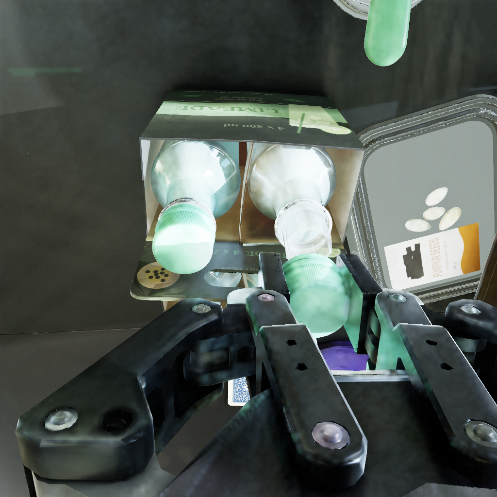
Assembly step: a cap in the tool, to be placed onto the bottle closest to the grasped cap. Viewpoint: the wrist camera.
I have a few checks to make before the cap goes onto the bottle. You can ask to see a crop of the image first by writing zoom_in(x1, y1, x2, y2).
zoom_in(210, 210, 360, 360)
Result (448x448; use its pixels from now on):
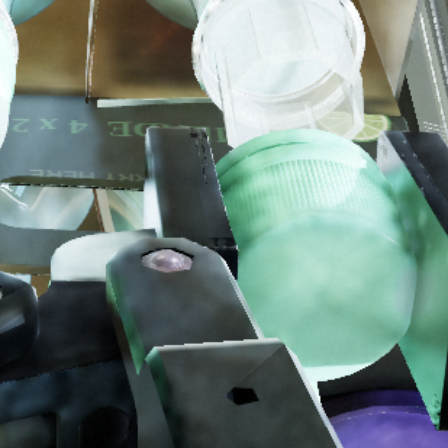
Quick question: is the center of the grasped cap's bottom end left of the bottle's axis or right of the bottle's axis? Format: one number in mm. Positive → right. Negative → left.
-3
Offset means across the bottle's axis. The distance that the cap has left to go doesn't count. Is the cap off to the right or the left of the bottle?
It's off to the left.
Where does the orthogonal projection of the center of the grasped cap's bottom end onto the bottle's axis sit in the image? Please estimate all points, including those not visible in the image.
(317, 202)
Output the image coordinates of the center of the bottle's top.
(294, 112)
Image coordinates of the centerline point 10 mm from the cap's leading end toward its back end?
(303, 258)
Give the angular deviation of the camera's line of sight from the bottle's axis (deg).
33°
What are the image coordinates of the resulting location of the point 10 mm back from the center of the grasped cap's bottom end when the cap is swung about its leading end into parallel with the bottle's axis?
(302, 260)
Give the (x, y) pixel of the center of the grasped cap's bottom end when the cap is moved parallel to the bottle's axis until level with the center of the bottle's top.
(270, 119)
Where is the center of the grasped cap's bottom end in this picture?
(291, 211)
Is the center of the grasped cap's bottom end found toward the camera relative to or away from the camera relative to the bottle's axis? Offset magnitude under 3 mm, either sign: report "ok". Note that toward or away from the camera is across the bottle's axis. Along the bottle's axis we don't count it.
ok
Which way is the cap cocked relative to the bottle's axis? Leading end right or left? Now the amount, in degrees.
left, 1°
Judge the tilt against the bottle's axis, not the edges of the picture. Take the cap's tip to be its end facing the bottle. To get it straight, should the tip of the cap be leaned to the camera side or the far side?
Lean it 2° to the camera side.
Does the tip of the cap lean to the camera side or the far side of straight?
It leans to the far side, by 2°.
